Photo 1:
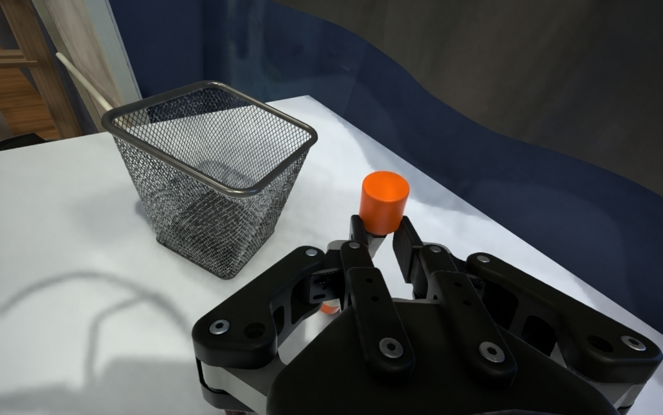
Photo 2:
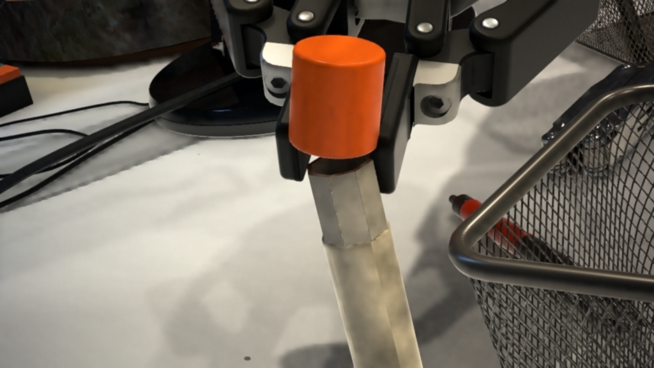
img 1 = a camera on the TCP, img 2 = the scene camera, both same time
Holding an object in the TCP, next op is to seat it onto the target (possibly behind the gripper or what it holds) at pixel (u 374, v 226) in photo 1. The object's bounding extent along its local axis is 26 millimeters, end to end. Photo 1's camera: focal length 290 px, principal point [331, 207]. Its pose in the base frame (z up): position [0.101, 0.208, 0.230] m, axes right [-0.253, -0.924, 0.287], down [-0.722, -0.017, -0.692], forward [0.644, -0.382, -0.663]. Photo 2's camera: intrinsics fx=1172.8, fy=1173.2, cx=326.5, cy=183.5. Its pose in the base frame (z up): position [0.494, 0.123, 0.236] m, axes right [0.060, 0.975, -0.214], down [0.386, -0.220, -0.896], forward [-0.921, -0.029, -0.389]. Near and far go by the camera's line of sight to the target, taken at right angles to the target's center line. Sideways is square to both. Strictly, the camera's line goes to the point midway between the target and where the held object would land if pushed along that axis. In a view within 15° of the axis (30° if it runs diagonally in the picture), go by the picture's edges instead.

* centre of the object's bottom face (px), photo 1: [379, 219]
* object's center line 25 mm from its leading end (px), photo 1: [385, 186]
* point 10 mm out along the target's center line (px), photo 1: [381, 214]
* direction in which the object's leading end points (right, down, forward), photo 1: [-0.02, 0.71, 0.71]
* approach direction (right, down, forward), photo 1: [-0.29, 0.69, 0.66]
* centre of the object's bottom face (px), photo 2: [333, 141]
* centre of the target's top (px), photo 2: [339, 162]
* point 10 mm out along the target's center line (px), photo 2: [331, 128]
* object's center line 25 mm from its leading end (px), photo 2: [339, 54]
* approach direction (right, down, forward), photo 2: [0.21, 0.90, 0.39]
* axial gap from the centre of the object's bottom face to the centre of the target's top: 6.1 mm
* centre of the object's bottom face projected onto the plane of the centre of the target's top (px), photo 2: [338, 162]
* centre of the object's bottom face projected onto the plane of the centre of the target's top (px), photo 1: [375, 226]
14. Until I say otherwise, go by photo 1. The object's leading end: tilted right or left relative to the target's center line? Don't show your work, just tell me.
right
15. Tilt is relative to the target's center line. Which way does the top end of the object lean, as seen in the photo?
Left
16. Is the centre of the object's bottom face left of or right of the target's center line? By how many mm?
right, 0.3 mm
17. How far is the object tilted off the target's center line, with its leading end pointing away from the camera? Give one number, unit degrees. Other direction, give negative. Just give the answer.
9
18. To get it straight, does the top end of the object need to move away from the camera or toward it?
Away
